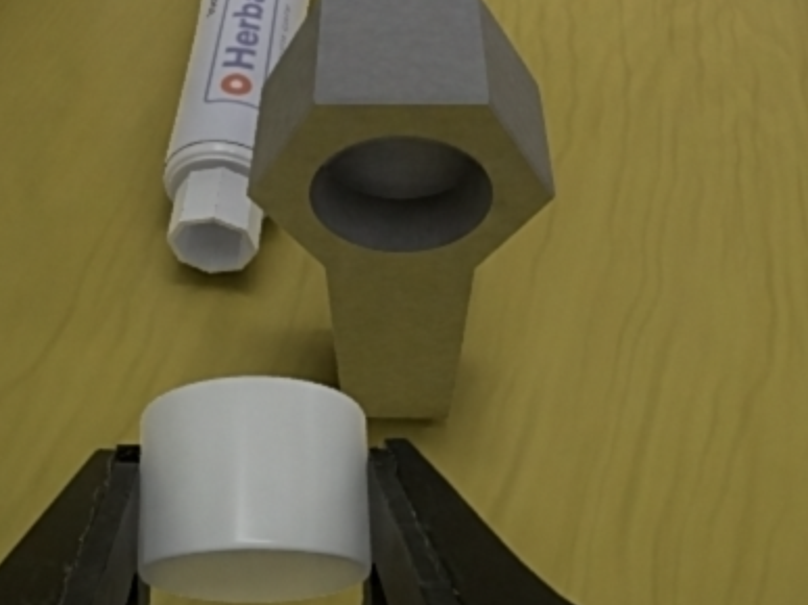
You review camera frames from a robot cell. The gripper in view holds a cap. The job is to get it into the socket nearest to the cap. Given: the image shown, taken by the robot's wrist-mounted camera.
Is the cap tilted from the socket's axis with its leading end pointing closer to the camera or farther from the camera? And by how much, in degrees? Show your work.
If it were straight, the cap would be seen about 66° from end-on
It's seen about 66° from end-on
Its tail end leans 66 - 66 = 0°
Answer: 0°

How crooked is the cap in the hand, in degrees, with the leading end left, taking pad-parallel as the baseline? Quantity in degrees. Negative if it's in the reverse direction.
0

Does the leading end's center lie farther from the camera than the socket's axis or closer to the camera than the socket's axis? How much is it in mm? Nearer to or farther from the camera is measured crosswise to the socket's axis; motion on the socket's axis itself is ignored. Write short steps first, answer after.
Leading end at (253, 424), socket at (401, 198)
Gap along the axis ≈ 39.9 mm
Pushed straight in, it lands at (283, 159)
Its miss has a component of 33.1 px closer to the camera
Scale that way ≈ 4.56 px/mm
Offset = 33.1 / 4.56 = 7.3 mm
Answer: Closer, 7.3 mm

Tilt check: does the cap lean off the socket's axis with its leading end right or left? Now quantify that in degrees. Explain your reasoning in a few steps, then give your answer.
Leading end at (253, 424)
10 mm back along its center line: (253, 507)
If it were straight, that would be at (243, 506)
The difference has a component of 10.4 px right
At about 9.25 px/mm, that's 10.4 / 9.25 = 1.1 mm
Its tail end leans asin(1.1 / 10) = 6° that way, so its leading end points left
Answer: Left, 6°

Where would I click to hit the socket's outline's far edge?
(393, 252)

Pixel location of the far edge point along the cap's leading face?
(257, 464)

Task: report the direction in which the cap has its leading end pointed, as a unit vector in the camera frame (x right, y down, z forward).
[0.00, -0.76, 0.65]
